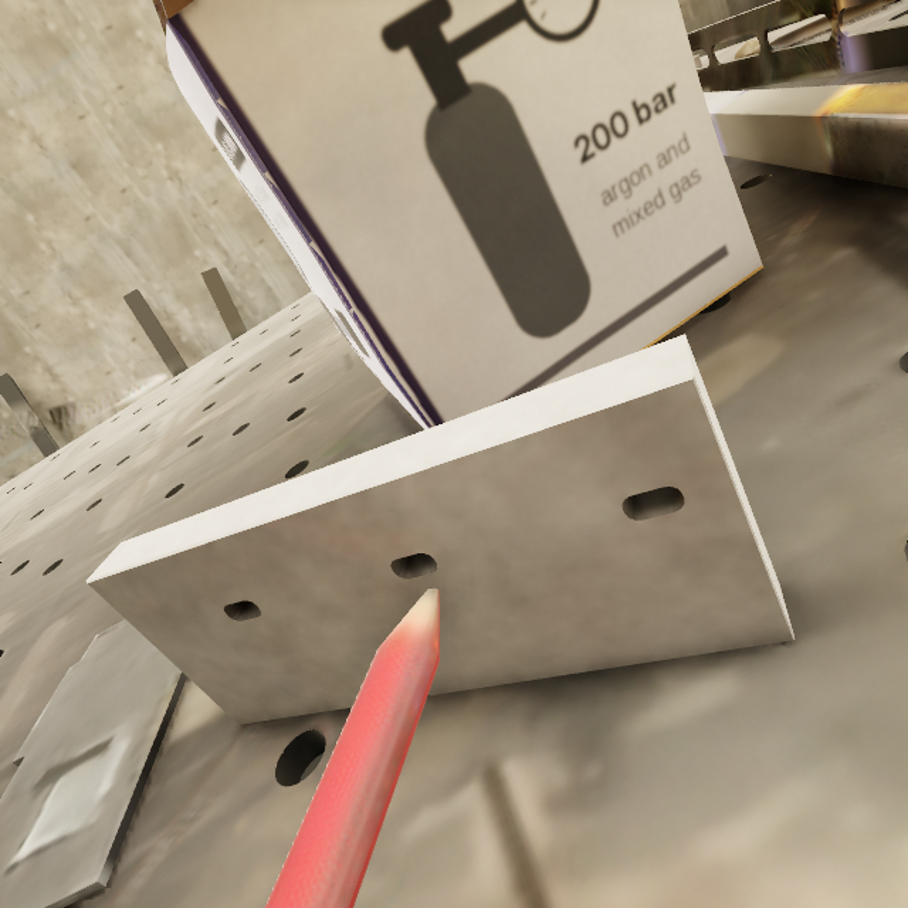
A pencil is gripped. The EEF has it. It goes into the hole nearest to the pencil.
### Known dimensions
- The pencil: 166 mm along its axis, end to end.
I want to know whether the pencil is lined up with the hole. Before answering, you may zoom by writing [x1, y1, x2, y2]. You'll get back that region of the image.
[280, 530, 570, 820]
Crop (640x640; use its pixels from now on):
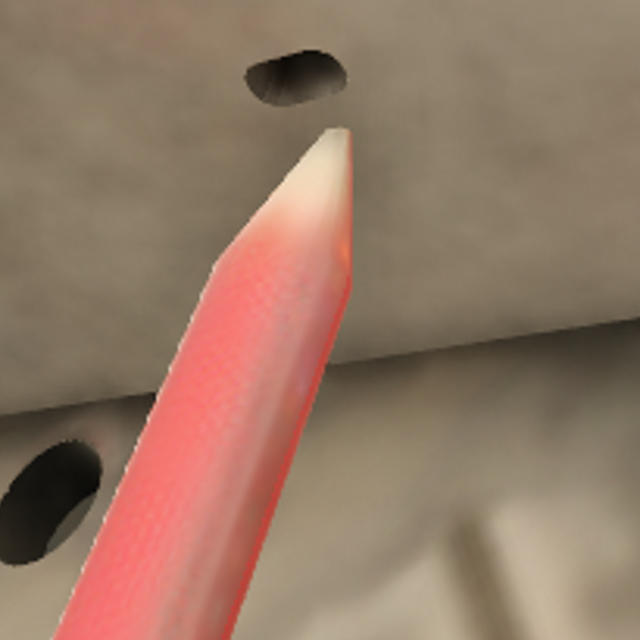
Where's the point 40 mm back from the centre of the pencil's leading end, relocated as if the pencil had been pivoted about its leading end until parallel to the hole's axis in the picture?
(201, 578)
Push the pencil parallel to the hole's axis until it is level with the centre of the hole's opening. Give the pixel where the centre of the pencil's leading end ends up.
(358, 67)
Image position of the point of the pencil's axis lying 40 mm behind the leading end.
(158, 591)
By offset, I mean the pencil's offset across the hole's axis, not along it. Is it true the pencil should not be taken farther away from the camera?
No
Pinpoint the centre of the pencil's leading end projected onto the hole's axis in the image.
(272, 144)
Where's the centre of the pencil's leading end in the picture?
(338, 133)
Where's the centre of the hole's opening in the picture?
(295, 79)
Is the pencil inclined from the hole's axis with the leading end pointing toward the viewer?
yes
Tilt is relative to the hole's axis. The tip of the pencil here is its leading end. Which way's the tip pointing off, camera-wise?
Toward the camera.
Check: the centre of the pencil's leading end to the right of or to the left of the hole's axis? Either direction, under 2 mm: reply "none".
right
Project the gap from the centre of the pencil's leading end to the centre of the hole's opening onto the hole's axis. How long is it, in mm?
8.4 mm
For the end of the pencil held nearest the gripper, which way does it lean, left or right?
left
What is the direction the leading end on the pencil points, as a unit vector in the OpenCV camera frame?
[0.29, -0.64, 0.71]
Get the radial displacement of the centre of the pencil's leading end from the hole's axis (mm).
6.9 mm
